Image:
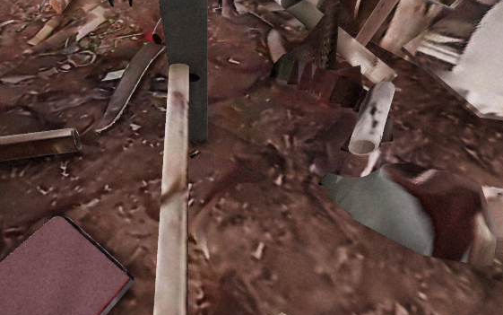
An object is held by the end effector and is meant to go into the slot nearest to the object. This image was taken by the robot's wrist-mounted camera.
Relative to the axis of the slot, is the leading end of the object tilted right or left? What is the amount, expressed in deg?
0 deg
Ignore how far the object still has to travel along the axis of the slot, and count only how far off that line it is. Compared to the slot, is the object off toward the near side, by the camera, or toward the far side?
Toward the near side, 9 mm.
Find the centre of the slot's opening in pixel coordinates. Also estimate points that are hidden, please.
[189, 77]
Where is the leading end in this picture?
[179, 66]
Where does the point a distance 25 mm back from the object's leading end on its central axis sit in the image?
[178, 89]
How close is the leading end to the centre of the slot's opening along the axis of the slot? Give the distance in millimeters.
1 mm
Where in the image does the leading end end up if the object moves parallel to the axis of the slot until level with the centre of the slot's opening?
[179, 65]
